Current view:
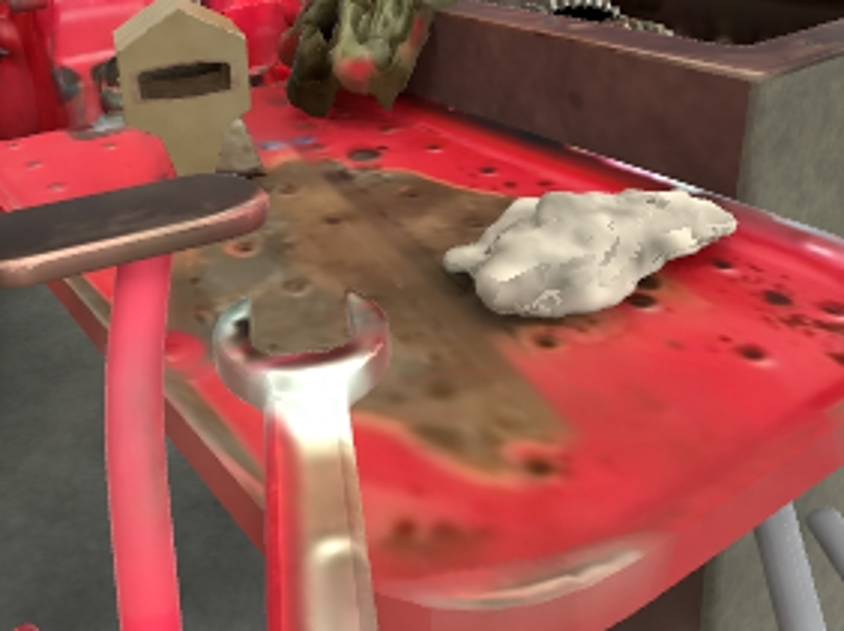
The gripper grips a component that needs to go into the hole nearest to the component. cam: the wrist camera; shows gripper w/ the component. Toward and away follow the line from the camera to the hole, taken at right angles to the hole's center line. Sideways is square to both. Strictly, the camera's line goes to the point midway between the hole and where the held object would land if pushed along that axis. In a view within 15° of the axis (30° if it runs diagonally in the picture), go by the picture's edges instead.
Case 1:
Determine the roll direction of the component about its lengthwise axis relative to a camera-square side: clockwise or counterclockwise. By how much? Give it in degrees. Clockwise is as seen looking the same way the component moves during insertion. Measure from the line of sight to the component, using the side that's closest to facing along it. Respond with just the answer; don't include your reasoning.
Counterclockwise, 1°

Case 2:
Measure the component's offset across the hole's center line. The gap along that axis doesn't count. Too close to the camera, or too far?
Too close.

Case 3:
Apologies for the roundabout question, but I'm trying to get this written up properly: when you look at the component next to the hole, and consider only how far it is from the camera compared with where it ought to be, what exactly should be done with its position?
Move it farther from the camera
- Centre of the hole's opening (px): (185, 81)
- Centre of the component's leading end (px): (298, 304)
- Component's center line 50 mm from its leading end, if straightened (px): (370, 458)
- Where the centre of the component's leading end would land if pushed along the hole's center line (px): (189, 71)
